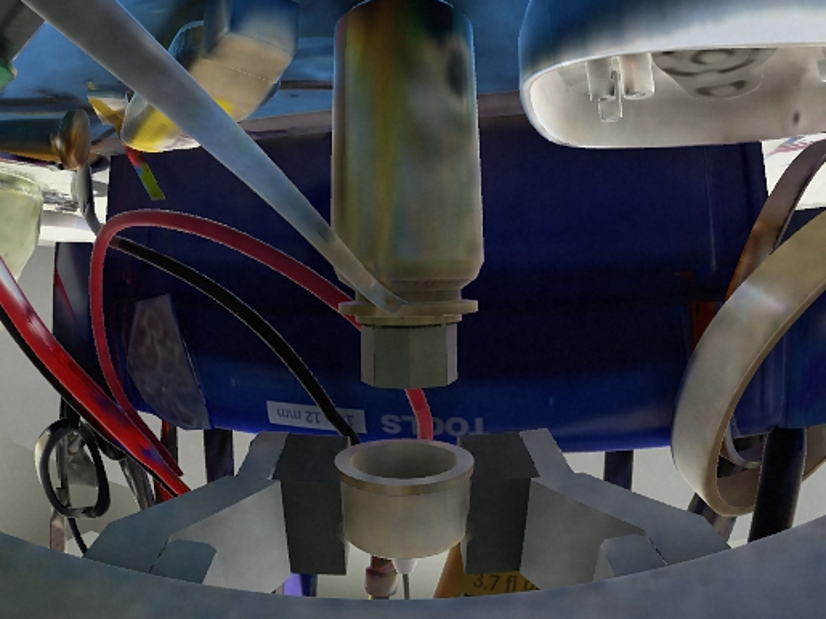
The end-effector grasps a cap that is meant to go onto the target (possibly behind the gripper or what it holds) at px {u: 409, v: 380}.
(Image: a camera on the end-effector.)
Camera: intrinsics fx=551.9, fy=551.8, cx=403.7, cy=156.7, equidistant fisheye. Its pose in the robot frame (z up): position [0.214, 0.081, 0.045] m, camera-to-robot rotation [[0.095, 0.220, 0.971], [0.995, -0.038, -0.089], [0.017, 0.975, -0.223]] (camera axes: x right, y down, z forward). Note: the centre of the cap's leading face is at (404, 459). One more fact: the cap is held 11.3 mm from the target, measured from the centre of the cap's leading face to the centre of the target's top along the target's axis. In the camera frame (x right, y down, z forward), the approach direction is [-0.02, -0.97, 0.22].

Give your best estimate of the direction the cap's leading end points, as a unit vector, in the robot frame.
[-0.03, 0.01, -1.00]
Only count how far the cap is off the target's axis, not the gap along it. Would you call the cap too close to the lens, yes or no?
Yes
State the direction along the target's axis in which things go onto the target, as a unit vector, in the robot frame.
[0.00, 0.00, -1.00]
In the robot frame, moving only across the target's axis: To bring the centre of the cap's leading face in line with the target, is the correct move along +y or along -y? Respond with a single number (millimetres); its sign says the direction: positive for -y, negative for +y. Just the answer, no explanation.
-0.7
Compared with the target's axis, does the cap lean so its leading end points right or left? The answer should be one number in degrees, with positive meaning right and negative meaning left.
1
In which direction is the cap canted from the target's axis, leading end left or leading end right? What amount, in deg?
right, 1°
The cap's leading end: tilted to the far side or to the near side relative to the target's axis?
near side
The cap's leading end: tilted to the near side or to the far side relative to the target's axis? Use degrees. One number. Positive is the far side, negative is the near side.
-2
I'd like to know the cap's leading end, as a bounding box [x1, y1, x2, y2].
[334, 438, 474, 485]
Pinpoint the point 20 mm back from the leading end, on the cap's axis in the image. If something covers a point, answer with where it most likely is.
(404, 574)
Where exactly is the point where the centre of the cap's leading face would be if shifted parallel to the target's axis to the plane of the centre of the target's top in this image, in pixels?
(402, 384)
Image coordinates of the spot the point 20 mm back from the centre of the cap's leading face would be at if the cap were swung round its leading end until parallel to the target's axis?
(406, 576)
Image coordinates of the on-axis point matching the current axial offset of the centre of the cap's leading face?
(410, 453)
